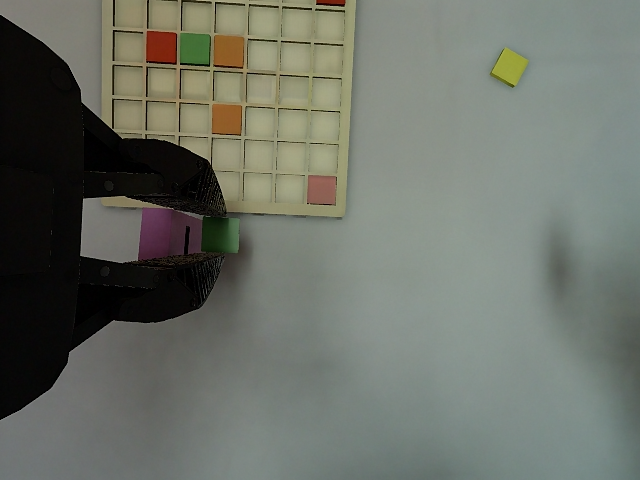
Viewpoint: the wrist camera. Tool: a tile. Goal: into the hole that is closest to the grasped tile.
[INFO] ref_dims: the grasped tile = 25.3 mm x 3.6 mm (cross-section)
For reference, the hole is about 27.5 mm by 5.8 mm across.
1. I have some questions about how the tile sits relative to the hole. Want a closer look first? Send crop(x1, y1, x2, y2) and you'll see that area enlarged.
crop(150, 180, 260, 290)
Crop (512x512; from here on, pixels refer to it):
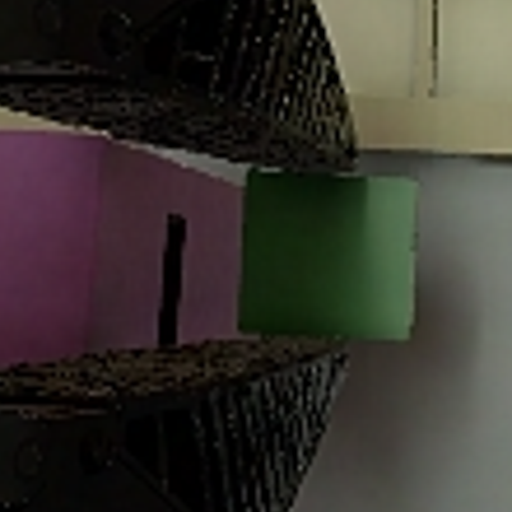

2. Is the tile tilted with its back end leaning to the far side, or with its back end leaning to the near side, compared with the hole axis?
far side

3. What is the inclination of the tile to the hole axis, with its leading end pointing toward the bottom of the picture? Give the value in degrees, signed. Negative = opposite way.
0

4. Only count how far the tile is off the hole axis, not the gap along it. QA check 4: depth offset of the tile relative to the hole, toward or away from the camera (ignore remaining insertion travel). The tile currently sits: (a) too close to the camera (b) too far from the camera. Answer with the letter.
a

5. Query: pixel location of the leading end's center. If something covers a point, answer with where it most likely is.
(244, 251)

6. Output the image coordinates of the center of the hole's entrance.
(169, 309)

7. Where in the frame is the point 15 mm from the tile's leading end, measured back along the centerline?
(345, 256)

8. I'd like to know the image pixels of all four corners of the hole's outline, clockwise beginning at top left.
(168, 220), (184, 225), (171, 396), (153, 397)

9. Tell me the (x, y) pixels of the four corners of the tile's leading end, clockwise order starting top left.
(245, 168), (251, 170), (243, 332), (237, 333)

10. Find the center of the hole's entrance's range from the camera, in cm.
22.4 cm

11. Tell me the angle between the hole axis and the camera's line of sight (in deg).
65

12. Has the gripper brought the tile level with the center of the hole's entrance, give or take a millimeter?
no

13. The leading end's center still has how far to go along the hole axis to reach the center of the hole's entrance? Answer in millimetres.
13.3 mm

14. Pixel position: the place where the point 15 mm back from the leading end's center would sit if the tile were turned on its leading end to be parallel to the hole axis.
(342, 255)

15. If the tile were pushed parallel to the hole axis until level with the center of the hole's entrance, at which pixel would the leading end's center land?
(157, 247)
